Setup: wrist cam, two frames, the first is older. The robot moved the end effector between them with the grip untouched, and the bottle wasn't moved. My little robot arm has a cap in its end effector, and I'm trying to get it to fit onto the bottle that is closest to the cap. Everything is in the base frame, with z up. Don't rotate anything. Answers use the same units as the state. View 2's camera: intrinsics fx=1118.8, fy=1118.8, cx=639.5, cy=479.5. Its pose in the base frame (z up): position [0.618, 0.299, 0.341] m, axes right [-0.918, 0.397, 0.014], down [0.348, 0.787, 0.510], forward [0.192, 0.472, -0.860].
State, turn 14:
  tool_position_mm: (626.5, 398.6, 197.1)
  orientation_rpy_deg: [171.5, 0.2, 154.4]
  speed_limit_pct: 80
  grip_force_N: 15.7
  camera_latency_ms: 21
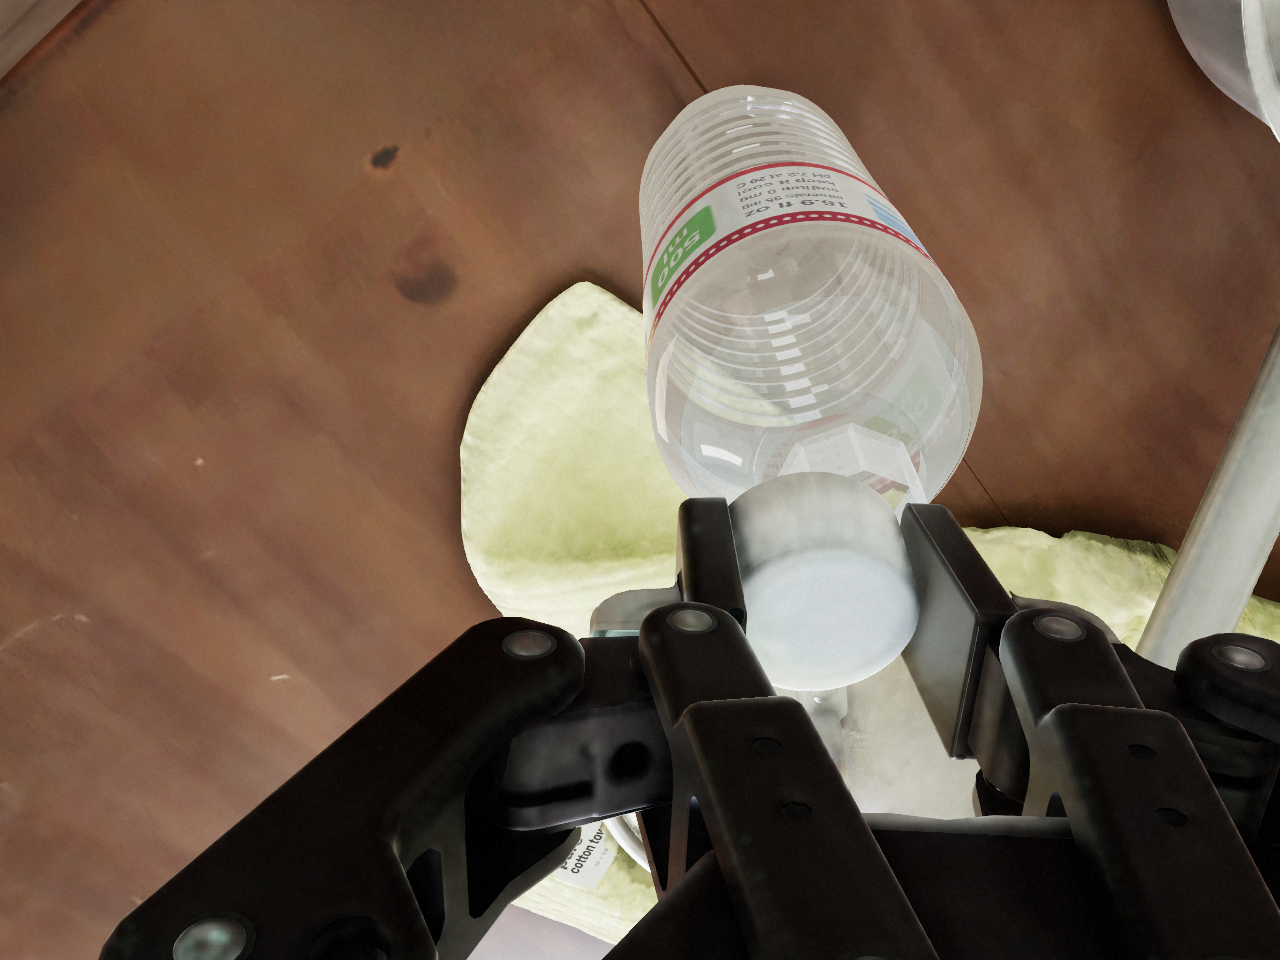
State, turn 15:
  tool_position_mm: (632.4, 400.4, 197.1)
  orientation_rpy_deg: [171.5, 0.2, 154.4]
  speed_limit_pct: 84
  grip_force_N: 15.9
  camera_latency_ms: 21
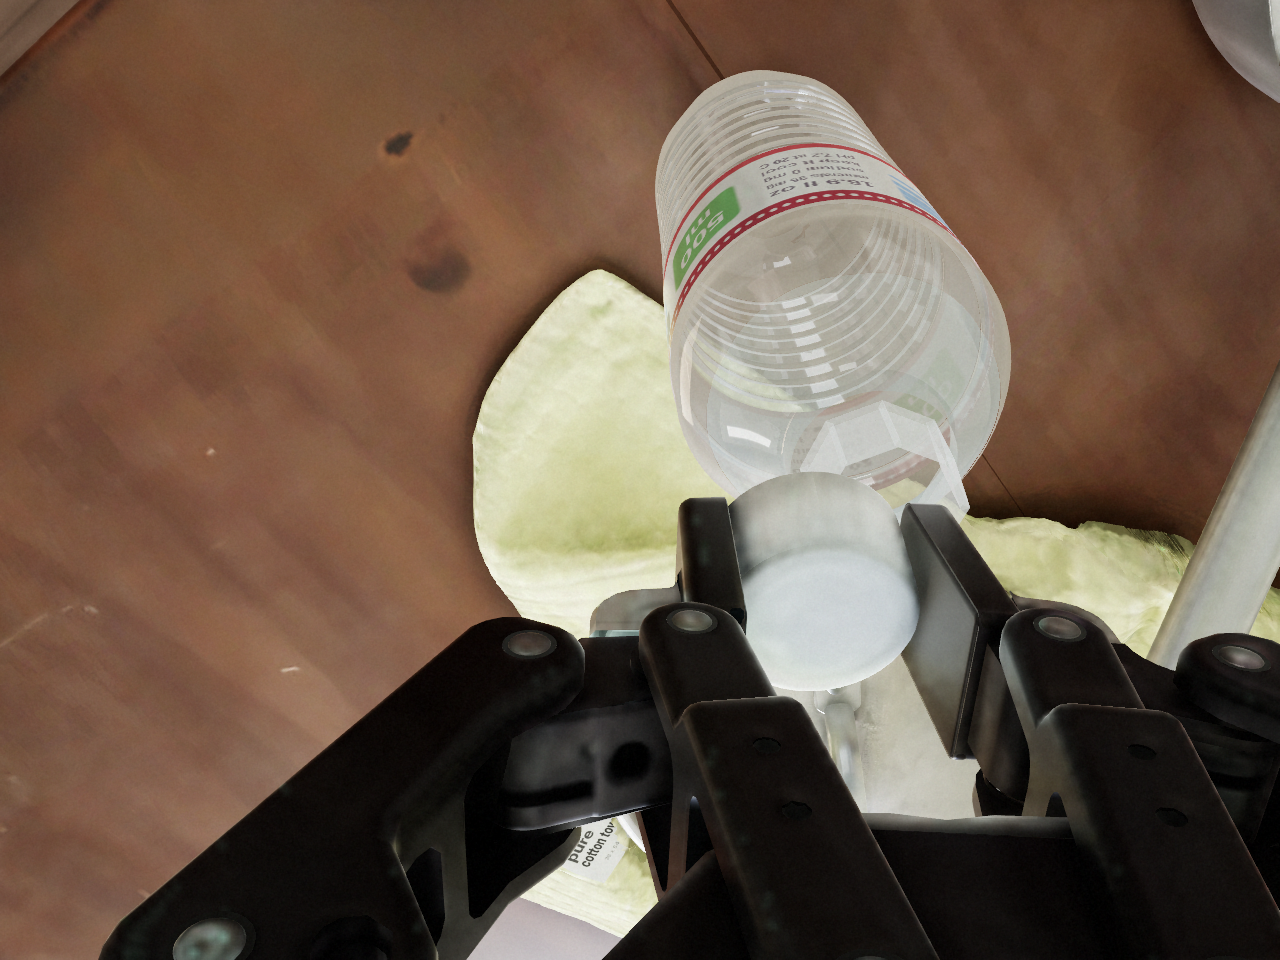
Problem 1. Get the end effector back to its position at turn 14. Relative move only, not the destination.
(-5.9, -1.8, 0.0)
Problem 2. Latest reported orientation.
[171.5, 0.2, 154.4]
